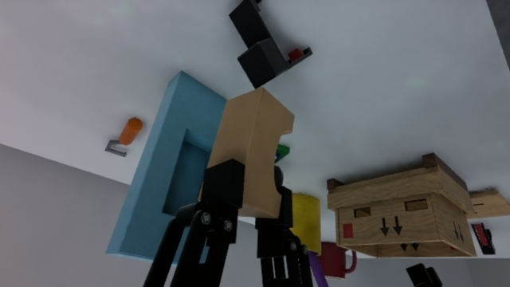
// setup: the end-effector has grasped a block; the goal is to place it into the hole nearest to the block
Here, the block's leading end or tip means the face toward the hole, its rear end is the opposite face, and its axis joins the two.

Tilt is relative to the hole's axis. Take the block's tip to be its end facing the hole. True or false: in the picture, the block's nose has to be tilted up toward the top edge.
False
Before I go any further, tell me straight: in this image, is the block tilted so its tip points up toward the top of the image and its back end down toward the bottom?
Yes
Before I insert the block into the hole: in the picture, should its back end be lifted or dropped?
Lifted
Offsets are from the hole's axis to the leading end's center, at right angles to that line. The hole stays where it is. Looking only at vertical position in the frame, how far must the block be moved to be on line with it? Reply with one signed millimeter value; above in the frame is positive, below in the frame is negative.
-1.4 mm
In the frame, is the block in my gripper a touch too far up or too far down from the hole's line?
up
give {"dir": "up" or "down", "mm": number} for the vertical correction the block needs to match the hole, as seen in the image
{"dir": "down", "mm": 1.4}
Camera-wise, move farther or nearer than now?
Farther
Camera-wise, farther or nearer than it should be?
Nearer
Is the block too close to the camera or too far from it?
Too close
